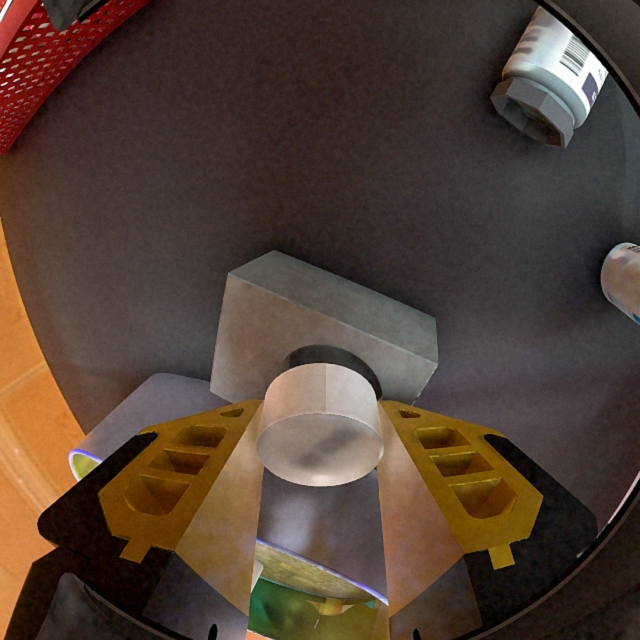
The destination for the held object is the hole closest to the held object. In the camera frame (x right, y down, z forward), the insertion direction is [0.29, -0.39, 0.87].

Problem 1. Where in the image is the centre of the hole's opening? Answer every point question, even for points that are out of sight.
(327, 393)

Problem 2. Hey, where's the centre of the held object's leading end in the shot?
(320, 405)

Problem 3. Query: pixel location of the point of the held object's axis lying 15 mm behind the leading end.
(320, 443)

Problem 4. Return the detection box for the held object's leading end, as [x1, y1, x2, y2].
[265, 362, 376, 438]

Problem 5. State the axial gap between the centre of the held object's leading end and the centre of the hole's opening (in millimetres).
7 mm

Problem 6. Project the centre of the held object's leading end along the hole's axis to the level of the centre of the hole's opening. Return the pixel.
(326, 392)

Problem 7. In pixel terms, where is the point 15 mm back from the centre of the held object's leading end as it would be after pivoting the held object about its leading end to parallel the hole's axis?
(304, 437)

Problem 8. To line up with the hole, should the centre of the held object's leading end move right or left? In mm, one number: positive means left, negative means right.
0

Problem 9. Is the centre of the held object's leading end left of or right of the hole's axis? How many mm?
0 mm

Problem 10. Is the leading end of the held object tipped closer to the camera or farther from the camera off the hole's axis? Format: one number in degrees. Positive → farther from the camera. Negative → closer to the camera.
-1
